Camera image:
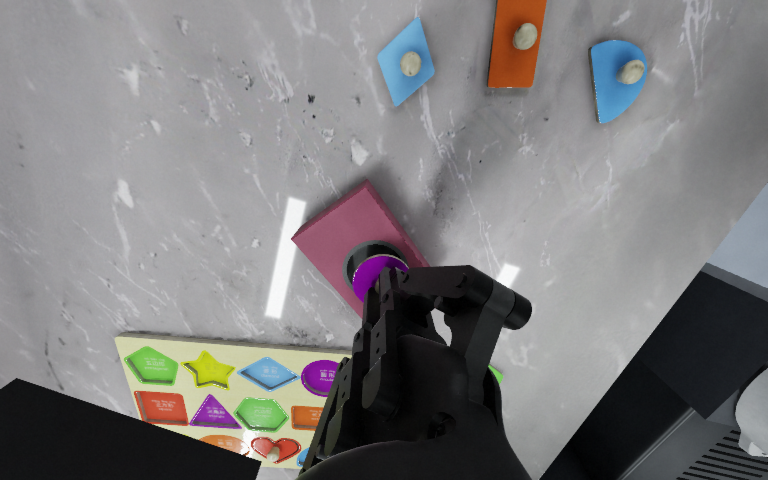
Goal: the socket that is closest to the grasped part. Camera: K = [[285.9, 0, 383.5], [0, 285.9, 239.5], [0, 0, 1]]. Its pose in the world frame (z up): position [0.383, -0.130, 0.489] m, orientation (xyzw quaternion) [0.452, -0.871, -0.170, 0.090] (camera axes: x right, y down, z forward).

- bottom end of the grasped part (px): (382, 280)
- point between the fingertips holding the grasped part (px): (387, 291)
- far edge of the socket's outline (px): (375, 295)
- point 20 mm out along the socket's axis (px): (374, 285)
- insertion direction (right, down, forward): [0.00, -0.38, 0.93]
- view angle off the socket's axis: 28.5°
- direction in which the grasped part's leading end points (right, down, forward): [-0.07, -0.39, 0.92]
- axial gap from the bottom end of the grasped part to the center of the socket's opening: 10.4 mm
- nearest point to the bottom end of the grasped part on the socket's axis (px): (375, 278)
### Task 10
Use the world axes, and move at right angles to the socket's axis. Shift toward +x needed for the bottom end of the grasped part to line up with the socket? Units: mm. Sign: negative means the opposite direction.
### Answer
4.6
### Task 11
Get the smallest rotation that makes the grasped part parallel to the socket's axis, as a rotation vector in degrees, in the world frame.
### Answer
[-3, 3, 0]
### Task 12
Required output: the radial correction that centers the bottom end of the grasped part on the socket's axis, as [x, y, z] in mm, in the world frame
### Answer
[4.6, 2.9, 0.0]
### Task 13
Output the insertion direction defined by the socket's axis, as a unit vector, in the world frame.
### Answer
[0.00, 0.00, -1.00]
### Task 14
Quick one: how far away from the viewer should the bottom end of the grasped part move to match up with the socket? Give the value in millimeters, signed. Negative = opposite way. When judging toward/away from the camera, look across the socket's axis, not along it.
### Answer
-2.0
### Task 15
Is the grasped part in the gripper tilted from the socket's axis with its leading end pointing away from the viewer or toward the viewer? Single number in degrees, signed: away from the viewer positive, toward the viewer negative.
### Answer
-0.8
